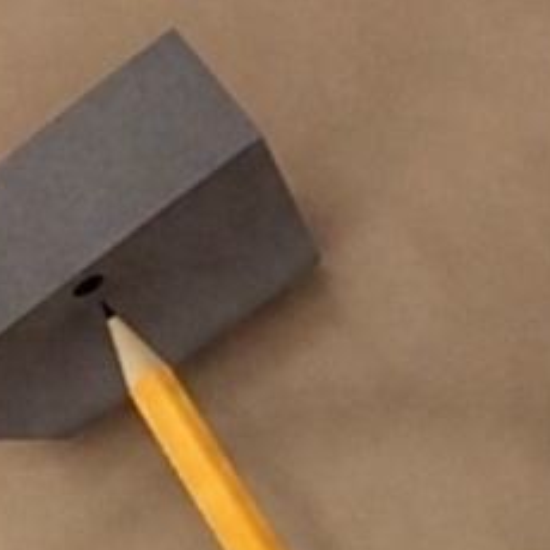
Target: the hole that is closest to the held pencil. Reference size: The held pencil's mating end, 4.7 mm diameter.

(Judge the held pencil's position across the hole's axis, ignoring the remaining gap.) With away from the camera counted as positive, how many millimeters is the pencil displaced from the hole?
3.4 mm
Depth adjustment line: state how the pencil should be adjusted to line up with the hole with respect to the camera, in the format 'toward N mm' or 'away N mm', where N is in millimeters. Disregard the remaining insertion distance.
toward 3.4 mm
